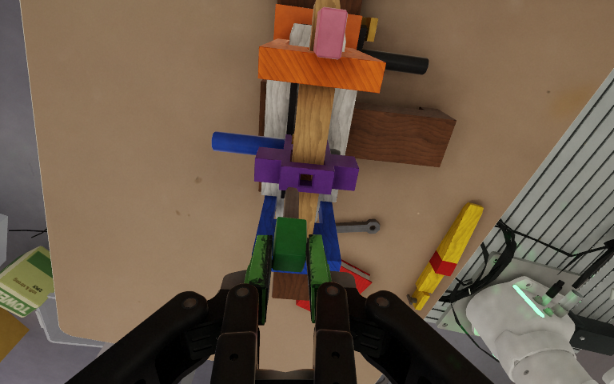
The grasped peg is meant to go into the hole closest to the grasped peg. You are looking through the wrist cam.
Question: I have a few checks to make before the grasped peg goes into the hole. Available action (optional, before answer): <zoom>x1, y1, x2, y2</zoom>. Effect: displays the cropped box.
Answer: <zoom>250, 140, 350, 240</zoom>
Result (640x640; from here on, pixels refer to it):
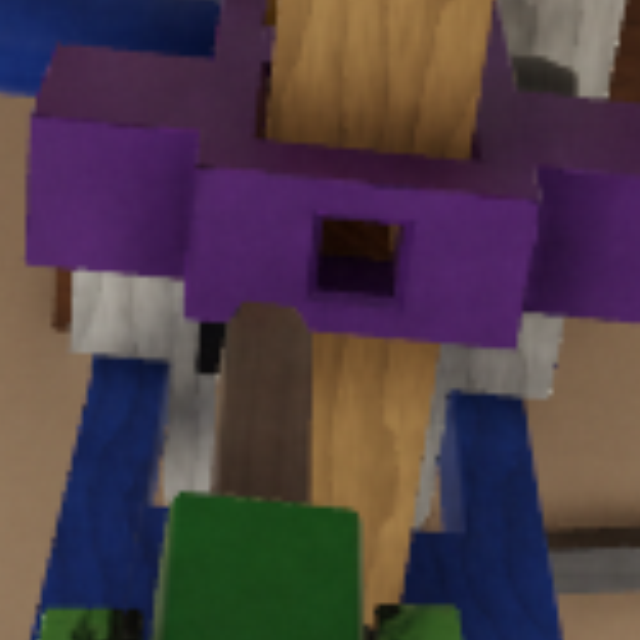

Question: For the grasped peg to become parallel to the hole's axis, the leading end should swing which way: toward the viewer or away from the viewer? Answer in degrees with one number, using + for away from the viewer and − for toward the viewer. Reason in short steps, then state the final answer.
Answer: Leading end at (265, 321)
30 mm back along its center line: (256, 567)
If it were straight, that would be at (252, 496)
The difference has a component of 78.0 px away from the viewer
At about 9.95 px/mm, that's 78.0 / 9.95 = 7.8 mm
Its rear end leans asin(7.8 / 30) = 15° that way, so its leading end points toward the viewer
So: 15

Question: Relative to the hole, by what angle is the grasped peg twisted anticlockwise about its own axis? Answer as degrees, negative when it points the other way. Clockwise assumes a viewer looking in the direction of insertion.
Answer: -3

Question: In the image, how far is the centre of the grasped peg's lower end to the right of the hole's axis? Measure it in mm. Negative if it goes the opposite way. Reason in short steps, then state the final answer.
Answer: Leading end at (265, 321), hole at (359, 261)
Gap along the axis ≈ 18.8 mm
Pushed straight in, it lands at (272, 234)
Its miss has a component of 88.0 px to the left
Scale that way ≈ 9.59 px/mm
Offset = 88.0 / 9.59 = 9.2 mm
So: -9.2

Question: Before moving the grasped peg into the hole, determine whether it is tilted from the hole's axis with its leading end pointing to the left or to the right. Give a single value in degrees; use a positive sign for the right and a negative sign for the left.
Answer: -1

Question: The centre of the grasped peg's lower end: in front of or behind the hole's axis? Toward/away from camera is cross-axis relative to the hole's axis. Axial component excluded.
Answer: in front

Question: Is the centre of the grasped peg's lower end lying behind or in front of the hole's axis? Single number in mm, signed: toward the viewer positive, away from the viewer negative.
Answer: 2.8
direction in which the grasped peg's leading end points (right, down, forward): [-0.01, -0.70, 0.72]
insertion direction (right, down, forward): [-0.01, -0.48, 0.88]
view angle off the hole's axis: 27°
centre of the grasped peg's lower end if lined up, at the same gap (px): (360, 349)
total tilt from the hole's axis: 15°
